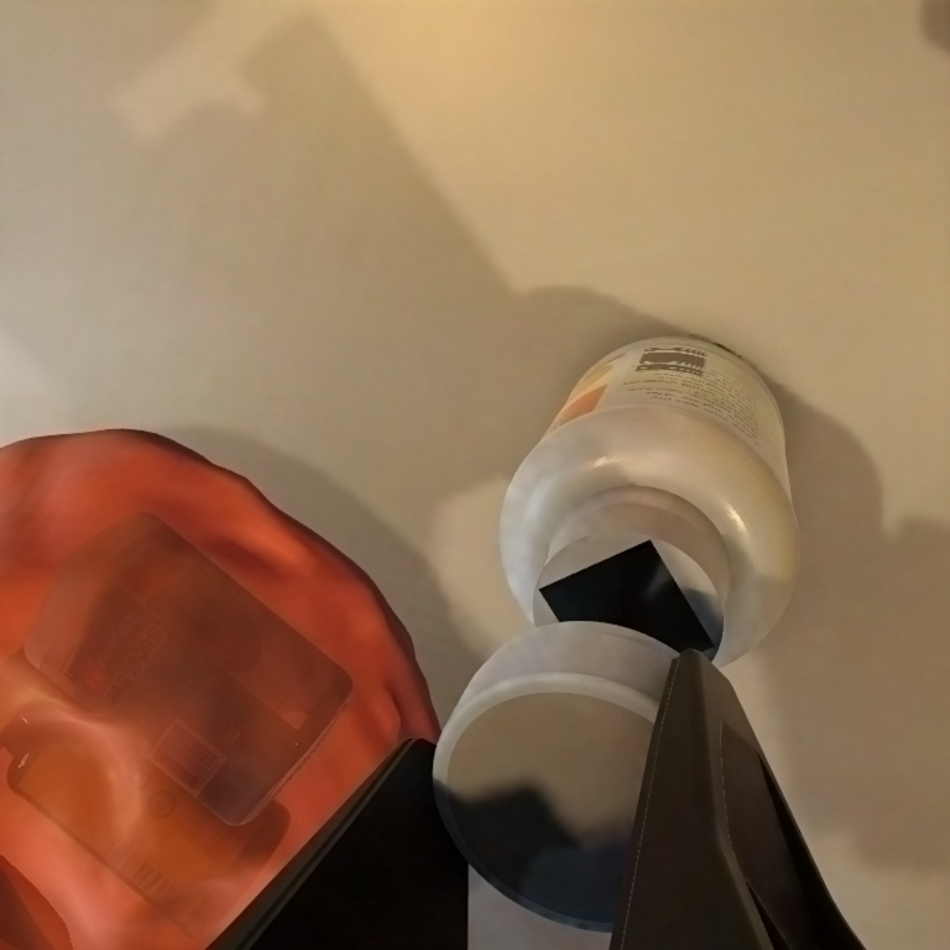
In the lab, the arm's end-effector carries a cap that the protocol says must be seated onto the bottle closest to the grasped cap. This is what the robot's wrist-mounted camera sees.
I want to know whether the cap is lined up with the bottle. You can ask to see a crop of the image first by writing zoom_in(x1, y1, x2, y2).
zoom_in(400, 470, 880, 950)
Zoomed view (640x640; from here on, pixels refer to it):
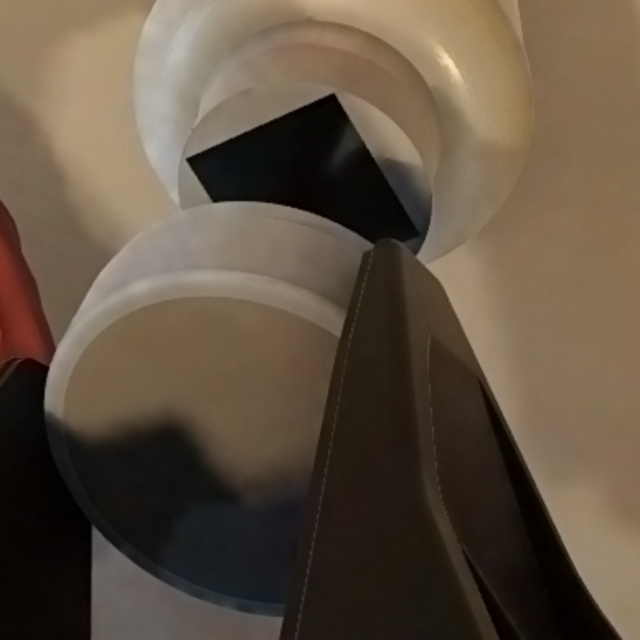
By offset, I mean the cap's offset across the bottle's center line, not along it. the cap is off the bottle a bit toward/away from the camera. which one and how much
away, 6.2 mm
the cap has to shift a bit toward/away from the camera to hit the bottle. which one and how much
toward, 6.2 mm
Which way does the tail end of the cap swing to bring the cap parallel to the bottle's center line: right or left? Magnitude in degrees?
1.3° right
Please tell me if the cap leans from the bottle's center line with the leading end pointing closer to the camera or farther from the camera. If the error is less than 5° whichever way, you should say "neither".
neither
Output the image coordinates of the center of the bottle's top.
[300, 196]
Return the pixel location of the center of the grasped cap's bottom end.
[264, 362]
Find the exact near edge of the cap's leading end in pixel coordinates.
[301, 210]
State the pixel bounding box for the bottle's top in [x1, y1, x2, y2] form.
[178, 80, 432, 304]
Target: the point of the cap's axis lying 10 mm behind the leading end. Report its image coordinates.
[246, 425]
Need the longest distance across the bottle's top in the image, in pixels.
258
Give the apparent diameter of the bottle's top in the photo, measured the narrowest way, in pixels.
215
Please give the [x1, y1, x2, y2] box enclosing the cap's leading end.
[92, 201, 452, 510]
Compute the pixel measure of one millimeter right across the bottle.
8.4
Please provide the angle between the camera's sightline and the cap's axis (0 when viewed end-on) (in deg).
38.1
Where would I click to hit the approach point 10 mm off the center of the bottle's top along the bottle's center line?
[289, 240]
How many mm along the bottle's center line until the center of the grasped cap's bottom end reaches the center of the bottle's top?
24.1 mm
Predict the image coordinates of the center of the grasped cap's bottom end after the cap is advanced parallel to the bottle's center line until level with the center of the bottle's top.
[294, 239]
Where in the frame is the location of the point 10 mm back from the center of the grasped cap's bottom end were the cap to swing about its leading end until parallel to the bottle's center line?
[248, 427]
